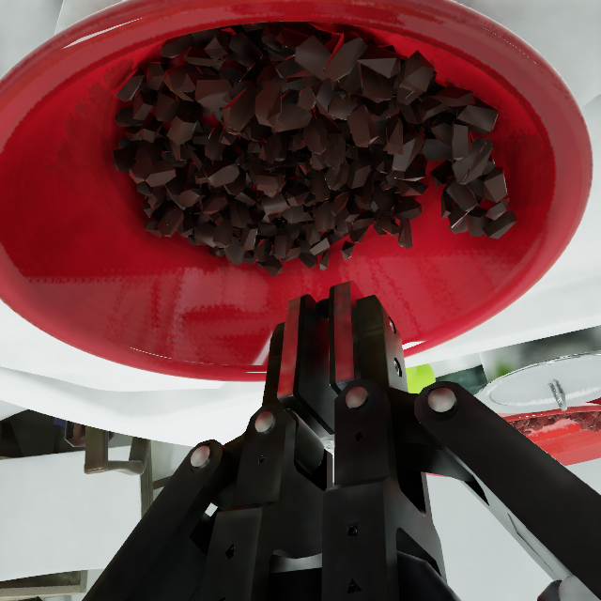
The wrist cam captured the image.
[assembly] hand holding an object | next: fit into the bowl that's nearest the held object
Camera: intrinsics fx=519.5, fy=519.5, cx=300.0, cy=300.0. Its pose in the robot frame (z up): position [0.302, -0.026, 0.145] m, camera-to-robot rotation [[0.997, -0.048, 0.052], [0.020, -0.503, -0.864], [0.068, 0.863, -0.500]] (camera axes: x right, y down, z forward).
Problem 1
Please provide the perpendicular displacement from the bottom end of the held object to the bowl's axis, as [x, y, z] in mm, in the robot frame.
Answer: [-12.1, 9.6, 0.0]
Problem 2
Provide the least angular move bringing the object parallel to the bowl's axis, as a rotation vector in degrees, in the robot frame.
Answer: [0, 0, 0]
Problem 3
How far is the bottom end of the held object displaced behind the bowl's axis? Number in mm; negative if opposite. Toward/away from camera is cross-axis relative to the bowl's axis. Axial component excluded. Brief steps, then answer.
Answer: Leading end at (331, 302), bowl at (290, 273)
Gap along the axis ≈ 4.8 mm
Pushed straight in, it lands at (329, 289)
Its miss has a component of 19.1 px away from the viewer
Scale that way ≈ 1.79 px/mm
Offset = 19.1 / 1.79 = 10.7 mm
Answer: 10.7
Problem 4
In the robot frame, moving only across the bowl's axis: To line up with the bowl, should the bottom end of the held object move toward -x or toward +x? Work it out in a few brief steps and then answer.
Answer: Move to the right ≈ -11.2 mm, along [1.00, 0.09, 0.00]
Move away from the viewer ≈ -10.6 mm, along [0.09, -1.00, 0.00]
x: -11.2 × 1.0 + -10.6 × 0.09 = -12.2 mm
Answer: -x
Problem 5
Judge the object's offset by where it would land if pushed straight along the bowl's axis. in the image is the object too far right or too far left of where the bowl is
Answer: too far right
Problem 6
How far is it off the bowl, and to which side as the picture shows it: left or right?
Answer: 11.2 mm to the right
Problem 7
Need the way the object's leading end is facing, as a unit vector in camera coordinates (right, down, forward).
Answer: [-0.07, -0.86, 0.51]
